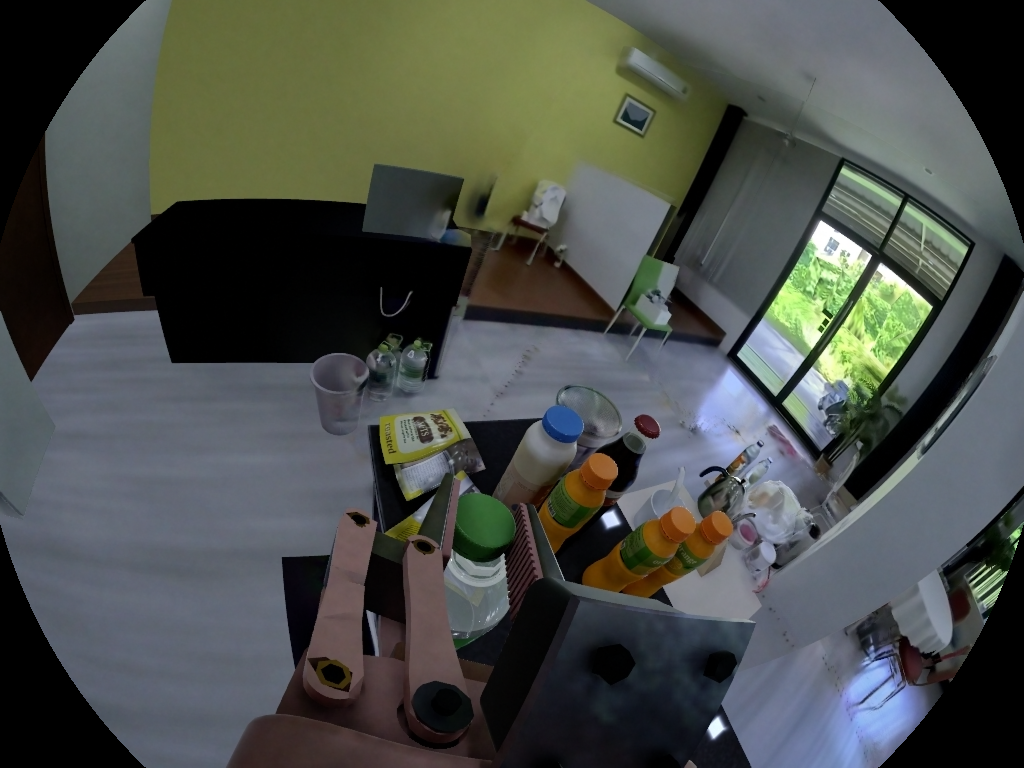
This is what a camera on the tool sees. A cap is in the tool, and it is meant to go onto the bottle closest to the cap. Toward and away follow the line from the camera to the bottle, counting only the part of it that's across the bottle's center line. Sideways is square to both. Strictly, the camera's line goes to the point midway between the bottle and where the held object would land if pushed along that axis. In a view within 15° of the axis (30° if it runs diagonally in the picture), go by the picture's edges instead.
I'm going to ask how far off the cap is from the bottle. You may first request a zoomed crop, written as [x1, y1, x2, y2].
[390, 470, 530, 610]
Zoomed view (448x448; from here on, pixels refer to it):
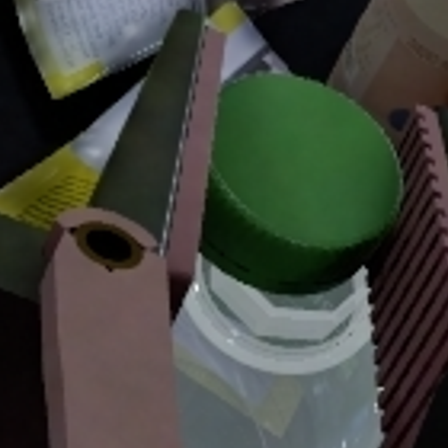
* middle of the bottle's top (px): (302, 245)
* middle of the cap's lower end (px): (273, 203)
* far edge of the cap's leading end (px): (314, 139)
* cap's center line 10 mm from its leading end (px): (300, 161)
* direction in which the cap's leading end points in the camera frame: [-0.41, 0.80, 0.44]
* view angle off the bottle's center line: 28°
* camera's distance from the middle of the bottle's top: 16.5 cm
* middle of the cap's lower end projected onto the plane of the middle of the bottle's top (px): (264, 219)
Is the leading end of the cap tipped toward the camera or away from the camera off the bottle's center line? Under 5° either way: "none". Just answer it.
toward
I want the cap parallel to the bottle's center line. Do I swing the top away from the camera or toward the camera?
toward
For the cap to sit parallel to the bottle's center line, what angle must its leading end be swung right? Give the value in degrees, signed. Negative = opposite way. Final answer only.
1
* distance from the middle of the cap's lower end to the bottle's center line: 6.3 mm
